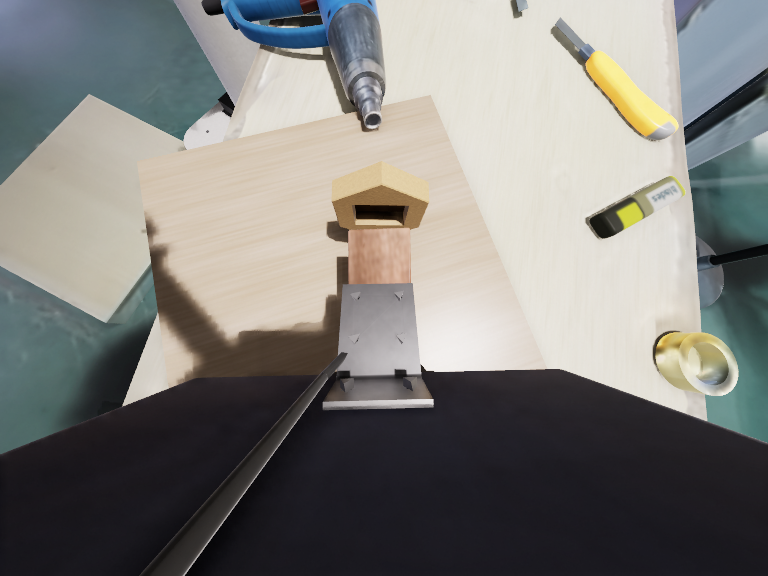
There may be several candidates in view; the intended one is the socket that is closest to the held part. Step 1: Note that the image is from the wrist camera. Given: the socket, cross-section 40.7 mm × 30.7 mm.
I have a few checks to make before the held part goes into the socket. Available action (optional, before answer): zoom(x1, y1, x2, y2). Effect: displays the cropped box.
zoom(260, 150, 430, 320)
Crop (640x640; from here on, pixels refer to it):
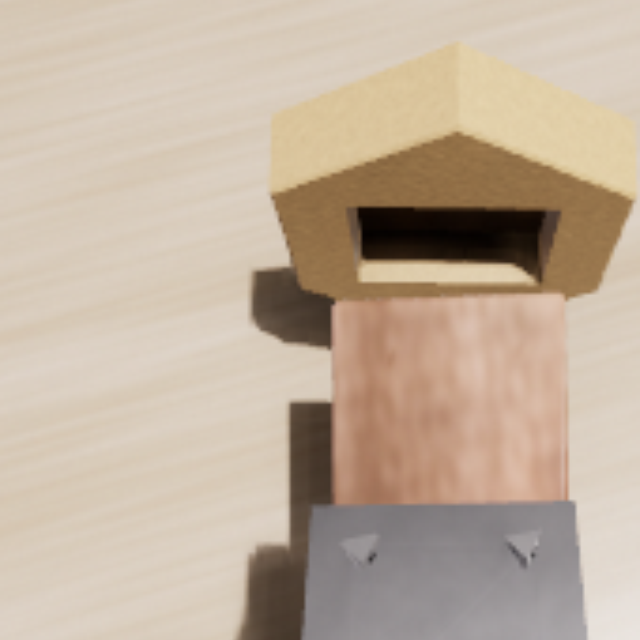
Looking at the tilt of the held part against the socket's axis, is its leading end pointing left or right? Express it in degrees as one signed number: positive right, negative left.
-0.2
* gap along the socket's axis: 21.1 mm
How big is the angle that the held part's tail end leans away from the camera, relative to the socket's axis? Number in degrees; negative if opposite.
+9.0
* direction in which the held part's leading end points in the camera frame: [-0.01, -1.00, 0.04]
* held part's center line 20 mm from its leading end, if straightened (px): [456, 421]
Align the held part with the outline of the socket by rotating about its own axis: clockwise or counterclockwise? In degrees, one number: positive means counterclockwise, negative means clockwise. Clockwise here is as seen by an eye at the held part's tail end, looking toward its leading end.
-7.6
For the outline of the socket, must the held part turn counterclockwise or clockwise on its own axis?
clockwise
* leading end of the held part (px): [456, 318]
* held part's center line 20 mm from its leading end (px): [457, 425]
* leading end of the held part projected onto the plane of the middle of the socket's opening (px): [455, 215]
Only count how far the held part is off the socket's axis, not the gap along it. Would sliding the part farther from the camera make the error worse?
No
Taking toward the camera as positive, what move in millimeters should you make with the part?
-12.8 mm
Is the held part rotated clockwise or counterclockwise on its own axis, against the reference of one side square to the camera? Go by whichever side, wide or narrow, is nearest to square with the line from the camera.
counterclockwise
